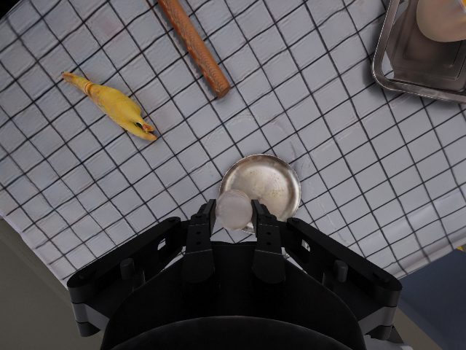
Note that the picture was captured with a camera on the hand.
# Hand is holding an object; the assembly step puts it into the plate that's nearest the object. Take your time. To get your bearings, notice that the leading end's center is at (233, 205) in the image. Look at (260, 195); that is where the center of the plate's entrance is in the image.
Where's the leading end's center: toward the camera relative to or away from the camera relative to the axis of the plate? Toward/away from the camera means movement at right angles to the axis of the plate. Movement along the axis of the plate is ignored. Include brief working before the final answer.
Leading end at (233, 205), plate at (260, 195)
Gap along the axis ≈ 76.9 mm
Pushed straight in, it lands at (233, 188)
Its miss has a component of 15.1 px toward the camera
Scale that way ≈ 0.58 px/mm
Offset = 15.1 / 0.58 = 26.0 mm
Answer: toward
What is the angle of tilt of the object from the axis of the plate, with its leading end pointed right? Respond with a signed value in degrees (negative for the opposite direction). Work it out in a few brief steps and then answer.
Leading end at (233, 205)
20 mm back along its center line: (233, 214)
If it were straight, that would be at (233, 213)
The difference has a component of 0.4 px left
At about 1.01 px/mm, that's 0.4 / 1.01 = 0.4 mm
Its rear end leans asin(0.4 / 20) = 1° that way, so its leading end points right
Answer: 1
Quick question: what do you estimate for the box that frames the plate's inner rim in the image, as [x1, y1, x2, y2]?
[220, 155, 300, 232]
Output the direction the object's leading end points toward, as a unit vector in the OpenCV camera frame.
[0.01, -0.19, 0.98]
